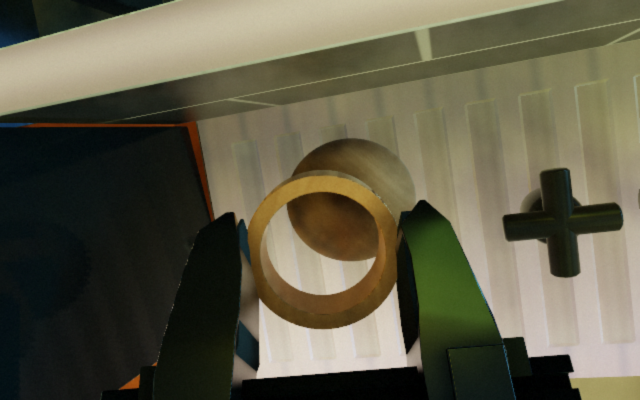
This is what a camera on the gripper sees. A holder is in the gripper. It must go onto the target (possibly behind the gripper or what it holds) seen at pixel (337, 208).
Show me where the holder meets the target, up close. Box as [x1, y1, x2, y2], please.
[190, 130, 420, 360]
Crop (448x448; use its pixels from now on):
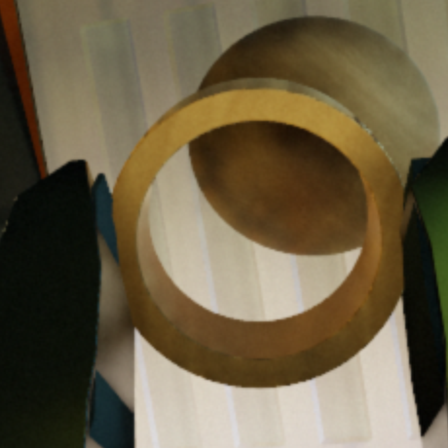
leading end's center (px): [258, 215]
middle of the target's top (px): [287, 152]
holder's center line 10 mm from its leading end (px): [258, 232]
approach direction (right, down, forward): [0.23, -0.14, 0.96]
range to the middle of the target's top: 15.0 cm
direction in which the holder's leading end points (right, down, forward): [0.00, -0.14, 0.99]
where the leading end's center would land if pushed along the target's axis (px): [264, 209]
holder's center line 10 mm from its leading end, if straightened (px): [242, 231]
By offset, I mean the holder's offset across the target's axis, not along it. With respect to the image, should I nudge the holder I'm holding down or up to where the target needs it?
up
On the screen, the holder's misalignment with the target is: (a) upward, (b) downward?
(b) downward
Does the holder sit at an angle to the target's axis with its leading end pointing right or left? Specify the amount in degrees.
left, 13 degrees
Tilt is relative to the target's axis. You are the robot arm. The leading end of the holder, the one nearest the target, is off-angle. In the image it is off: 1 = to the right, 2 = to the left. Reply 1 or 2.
2
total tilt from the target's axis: 13 degrees
